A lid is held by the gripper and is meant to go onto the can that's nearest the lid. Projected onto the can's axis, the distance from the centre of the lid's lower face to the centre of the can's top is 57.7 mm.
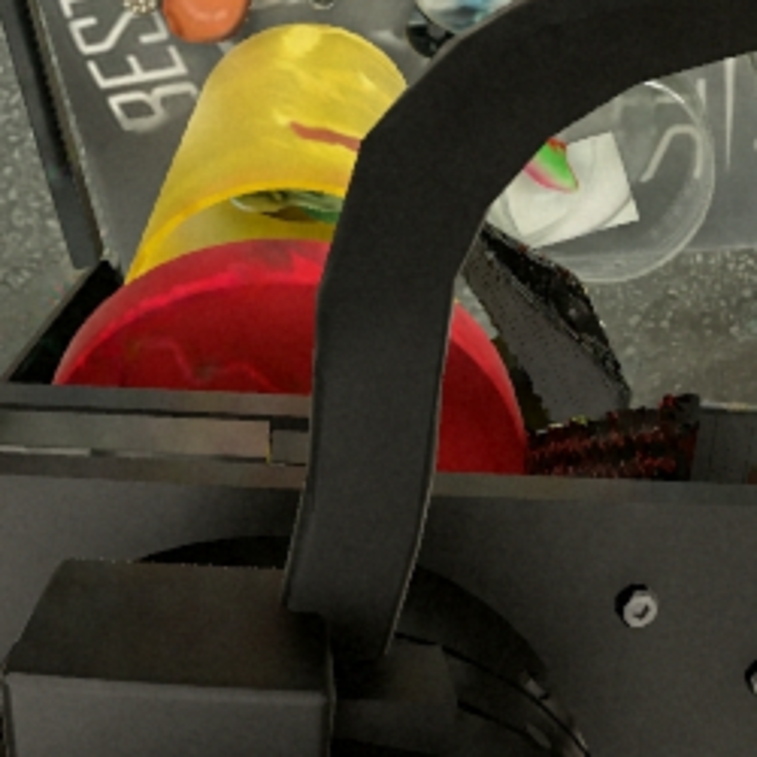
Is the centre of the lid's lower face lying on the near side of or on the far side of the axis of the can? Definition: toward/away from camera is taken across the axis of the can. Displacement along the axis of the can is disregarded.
Near side

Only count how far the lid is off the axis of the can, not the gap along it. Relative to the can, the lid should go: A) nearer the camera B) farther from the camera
B

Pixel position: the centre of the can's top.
[288, 342]

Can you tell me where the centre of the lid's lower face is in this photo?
[282, 456]

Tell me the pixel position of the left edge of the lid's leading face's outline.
[48, 444]

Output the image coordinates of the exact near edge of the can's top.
[297, 179]

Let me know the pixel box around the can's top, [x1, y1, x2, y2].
[116, 180, 460, 477]

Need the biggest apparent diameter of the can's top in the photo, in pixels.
345 px

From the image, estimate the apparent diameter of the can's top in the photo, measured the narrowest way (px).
296 px

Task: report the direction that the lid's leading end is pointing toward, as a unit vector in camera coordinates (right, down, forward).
[0.03, -0.60, 0.80]

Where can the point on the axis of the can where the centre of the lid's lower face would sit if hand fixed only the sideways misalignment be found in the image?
[279, 499]

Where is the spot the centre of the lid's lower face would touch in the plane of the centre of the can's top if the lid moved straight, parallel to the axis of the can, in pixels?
[290, 303]
